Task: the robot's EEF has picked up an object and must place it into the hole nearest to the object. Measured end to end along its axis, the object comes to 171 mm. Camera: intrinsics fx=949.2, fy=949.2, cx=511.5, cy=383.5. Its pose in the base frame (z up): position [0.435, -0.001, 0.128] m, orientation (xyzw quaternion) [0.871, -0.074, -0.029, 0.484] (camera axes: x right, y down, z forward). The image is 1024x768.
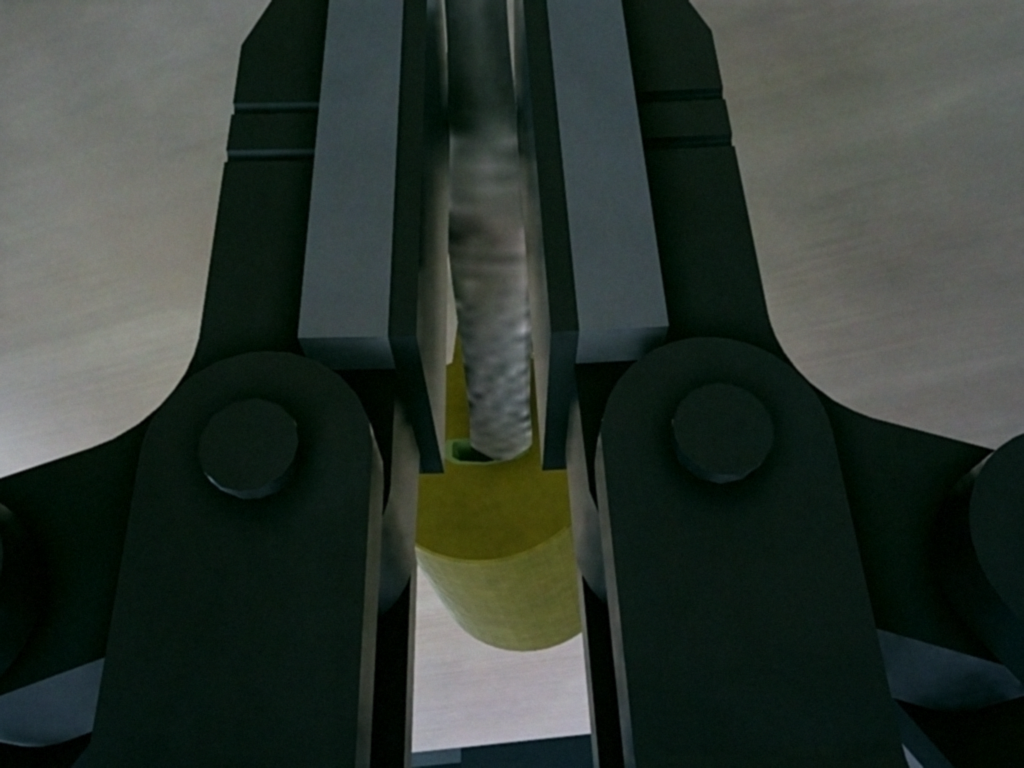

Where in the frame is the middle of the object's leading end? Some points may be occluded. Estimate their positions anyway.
(502, 455)
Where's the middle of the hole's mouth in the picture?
(486, 450)
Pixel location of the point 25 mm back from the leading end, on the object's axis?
(498, 384)
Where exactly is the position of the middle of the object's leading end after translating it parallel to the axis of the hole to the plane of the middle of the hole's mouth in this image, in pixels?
(504, 462)
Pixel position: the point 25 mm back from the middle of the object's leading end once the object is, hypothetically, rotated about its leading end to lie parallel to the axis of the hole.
(473, 374)
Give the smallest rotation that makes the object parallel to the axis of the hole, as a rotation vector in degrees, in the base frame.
[-4, 0, 8]
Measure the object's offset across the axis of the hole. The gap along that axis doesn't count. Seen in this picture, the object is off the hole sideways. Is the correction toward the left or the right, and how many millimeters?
Toward the left, 2.2 mm
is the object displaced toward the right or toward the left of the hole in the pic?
toward the right
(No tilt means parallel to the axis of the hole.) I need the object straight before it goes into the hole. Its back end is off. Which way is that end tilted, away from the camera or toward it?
Toward the camera.
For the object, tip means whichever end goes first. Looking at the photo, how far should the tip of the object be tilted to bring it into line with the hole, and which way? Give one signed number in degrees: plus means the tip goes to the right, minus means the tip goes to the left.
6°
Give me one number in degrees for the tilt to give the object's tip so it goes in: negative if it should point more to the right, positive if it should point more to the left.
-6°
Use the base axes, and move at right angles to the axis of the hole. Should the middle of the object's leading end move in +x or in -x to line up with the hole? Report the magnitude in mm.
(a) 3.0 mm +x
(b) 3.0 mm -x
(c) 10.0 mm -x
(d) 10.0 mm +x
b
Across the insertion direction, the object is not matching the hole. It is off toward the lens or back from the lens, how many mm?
Toward the lens, 3.2 mm.
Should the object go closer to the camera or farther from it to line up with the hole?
Farther
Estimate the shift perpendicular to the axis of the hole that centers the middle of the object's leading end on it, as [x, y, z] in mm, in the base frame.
[-3.0, 0.0, -2.5]
